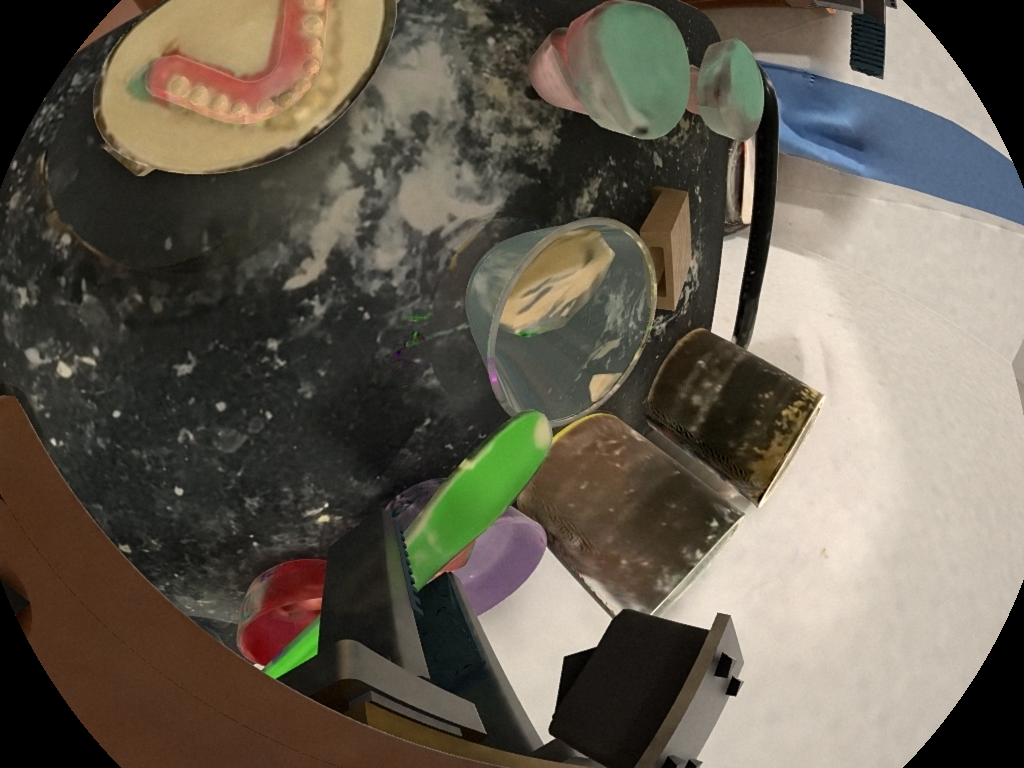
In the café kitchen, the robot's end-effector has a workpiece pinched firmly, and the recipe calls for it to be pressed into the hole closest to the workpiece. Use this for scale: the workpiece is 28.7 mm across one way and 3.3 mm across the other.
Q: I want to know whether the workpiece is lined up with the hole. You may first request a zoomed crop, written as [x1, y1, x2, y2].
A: [310, 190, 860, 740]
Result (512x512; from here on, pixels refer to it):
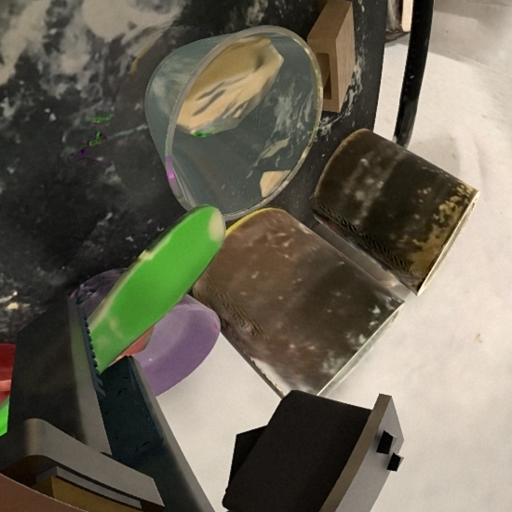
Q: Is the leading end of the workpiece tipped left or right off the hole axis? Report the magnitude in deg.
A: right, 11°
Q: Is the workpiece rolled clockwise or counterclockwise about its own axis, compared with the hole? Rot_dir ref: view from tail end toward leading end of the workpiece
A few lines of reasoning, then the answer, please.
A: Across its leading end, its midline runs from (216, 204) to (226, 226)
Matched to the hole, that would run from (218, 205) to (223, 225)
So it's rolled about 11° counterclockwise
Answer: counterclockwise
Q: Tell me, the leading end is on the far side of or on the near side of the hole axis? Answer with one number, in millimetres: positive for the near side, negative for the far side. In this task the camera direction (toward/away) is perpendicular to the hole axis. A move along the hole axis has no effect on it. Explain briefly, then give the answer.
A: Leading end at (221, 216), hole at (324, 77)
Gap along the axis ≈ 115.5 mm
Pushed straight in, it lands at (305, 64)
Its miss has a component of 2.4 px to the near side
Scale that way ≈ 1.32 px/mm
Offset = 2.4 / 1.32 = 1.8 mm
Answer: 1.8
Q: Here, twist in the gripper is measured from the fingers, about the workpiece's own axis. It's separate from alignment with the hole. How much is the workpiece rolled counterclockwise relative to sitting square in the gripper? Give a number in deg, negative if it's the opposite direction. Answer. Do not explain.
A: -13
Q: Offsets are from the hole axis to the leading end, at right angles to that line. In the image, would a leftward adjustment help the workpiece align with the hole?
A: No
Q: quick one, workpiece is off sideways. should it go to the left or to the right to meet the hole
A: to the right
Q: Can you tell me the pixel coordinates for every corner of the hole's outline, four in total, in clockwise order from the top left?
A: (315, 52), (328, 53), (331, 100), (319, 98)
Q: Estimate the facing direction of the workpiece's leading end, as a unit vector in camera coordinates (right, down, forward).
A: [0.65, -0.62, 0.44]
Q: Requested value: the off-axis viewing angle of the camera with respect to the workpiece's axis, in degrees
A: 64°
